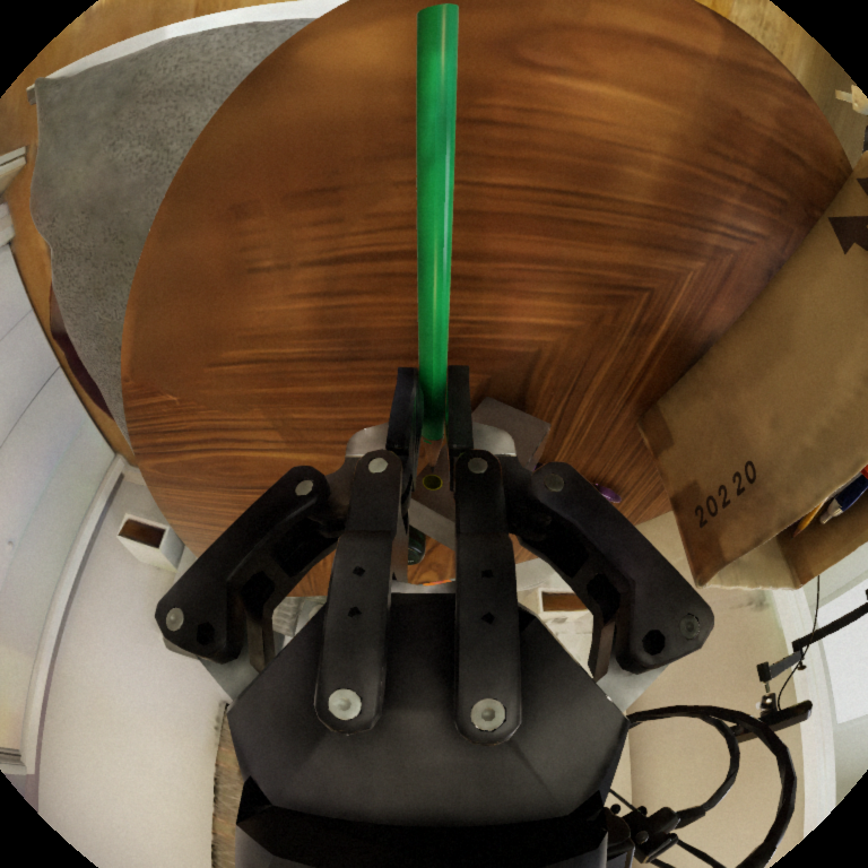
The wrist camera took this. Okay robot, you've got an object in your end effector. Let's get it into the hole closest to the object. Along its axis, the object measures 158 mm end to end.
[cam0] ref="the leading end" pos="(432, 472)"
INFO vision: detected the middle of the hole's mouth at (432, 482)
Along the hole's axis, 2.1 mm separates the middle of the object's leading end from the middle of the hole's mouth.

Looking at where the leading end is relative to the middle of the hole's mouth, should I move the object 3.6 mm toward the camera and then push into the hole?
Yes. It's already straight, so go ahead.
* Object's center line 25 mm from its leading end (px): (433, 431)
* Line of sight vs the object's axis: 37°
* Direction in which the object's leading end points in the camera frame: [-0.01, 0.68, 0.73]
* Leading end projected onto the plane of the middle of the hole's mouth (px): (432, 475)
